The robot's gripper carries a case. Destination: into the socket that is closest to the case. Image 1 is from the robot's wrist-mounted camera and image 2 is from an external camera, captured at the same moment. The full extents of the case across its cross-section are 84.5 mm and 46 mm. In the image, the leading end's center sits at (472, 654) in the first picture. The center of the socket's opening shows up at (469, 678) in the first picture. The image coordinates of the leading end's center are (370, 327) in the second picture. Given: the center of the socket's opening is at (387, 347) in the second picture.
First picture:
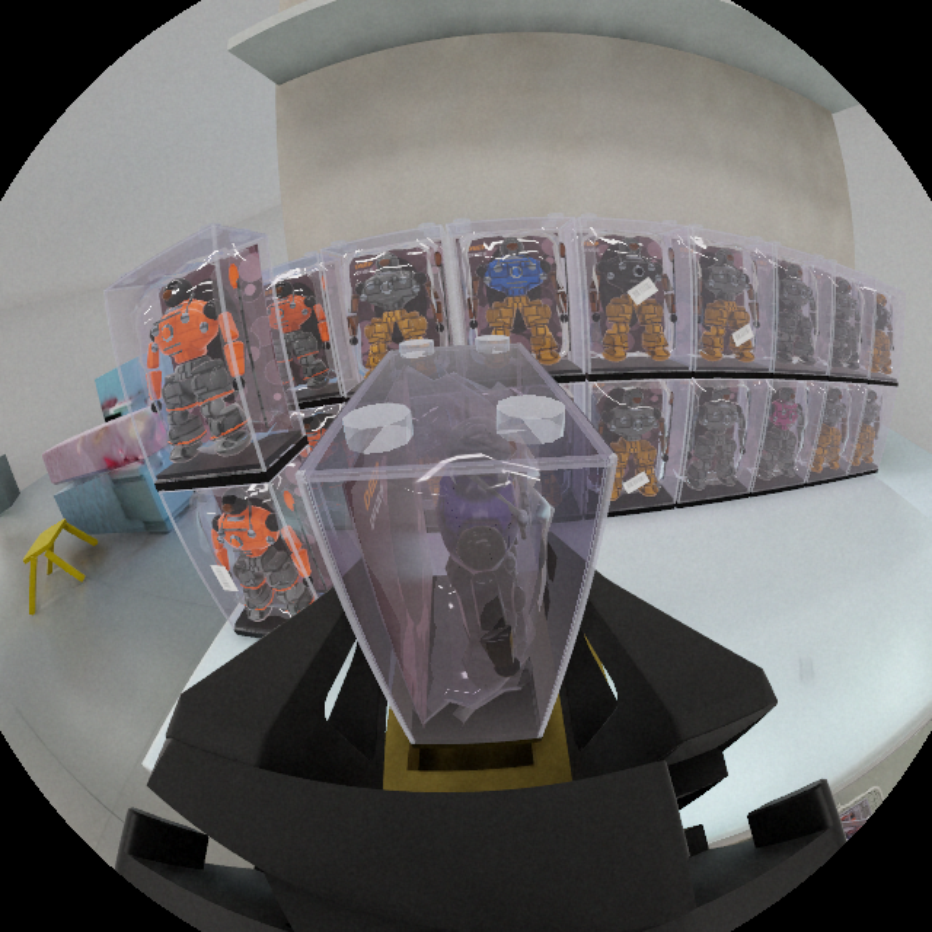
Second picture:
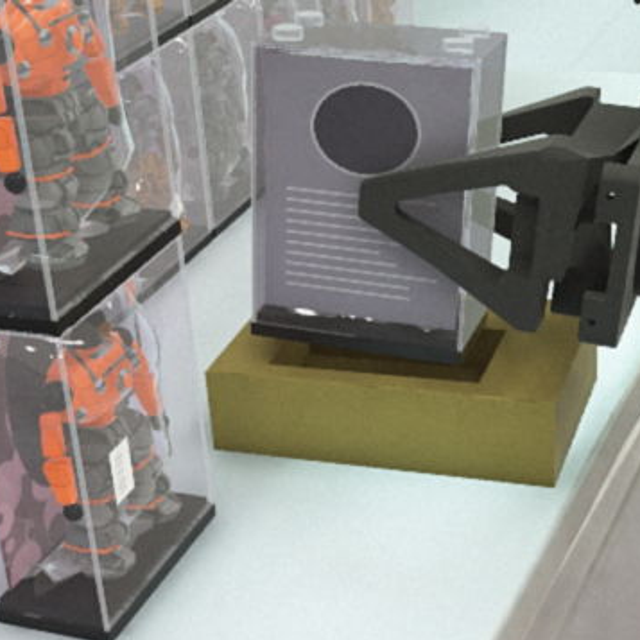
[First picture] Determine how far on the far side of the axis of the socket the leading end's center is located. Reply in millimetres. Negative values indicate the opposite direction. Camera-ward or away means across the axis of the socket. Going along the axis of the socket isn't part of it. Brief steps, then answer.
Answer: The first picture: leading end at (472, 654), socket at (469, 678)
The second picture: leading end at (370, 327), socket at (387, 347)
Let g be the gap along the axis, d the offset away from the first picture's camera, and s the offset to the right in the first picture
s ≈ 3.1 mm
In the first picture it looks 9.8 mm out along the axis: 0.53 g + 0.85 d - 0.02 s = 9.8
In the second picture it looks 8.2 mm out along the axis: 0.9 g + 0.08 d + 0.43 s = 8.2
Solving: g = 7.0 mm, d = 7.2 mm
So: +7.2
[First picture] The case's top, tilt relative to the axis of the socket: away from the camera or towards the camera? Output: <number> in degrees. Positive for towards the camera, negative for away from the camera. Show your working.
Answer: Leading end at (472, 654)
50 mm back along its center line: (467, 575)
If it were straight, that would be at (458, 569)
The difference has a component of 7.8 px towards the camera
At about 1.97 px/mm, that's 7.8 / 1.97 = 4.0 mm
Its top leans asin(4.0 / 50) = 5° that way, so its leading end points away from the camera
So: +5
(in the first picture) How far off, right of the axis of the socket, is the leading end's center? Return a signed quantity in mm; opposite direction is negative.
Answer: +3.1
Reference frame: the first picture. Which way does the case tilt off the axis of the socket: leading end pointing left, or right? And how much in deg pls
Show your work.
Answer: Leading end at (472, 654)
50 mm back along its center line: (467, 575)
If it were straight, that would be at (458, 569)
The difference has a component of 7.6 px right
At about 3.02 px/mm, that's 7.6 / 3.02 = 2.5 mm
Its top leans asin(2.5 / 50) = 3° that way, so its leading end points left
So: left, 3°
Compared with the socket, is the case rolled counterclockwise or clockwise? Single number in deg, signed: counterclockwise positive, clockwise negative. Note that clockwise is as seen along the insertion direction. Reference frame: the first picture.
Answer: +1
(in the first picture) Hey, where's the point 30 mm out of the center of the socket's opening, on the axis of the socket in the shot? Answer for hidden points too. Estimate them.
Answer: (461, 636)
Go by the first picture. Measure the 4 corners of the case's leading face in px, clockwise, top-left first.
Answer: (423, 585), (515, 580), (540, 741), (413, 747)
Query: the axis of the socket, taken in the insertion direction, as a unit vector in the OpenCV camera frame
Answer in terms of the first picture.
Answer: [0.11, 0.90, 0.43]
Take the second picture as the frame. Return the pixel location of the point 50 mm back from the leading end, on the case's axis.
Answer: (374, 208)
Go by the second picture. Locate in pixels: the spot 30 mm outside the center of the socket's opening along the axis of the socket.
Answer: (384, 278)
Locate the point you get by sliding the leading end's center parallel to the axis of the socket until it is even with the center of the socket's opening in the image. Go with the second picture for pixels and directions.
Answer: (371, 343)
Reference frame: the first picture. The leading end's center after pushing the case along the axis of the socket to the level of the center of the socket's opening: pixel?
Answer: (474, 663)
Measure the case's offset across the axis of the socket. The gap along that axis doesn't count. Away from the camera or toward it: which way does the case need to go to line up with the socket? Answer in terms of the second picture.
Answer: toward
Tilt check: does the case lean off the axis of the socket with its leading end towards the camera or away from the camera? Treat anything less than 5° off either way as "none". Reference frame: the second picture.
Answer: none
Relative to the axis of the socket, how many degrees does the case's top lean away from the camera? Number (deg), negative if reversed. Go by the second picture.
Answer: +2
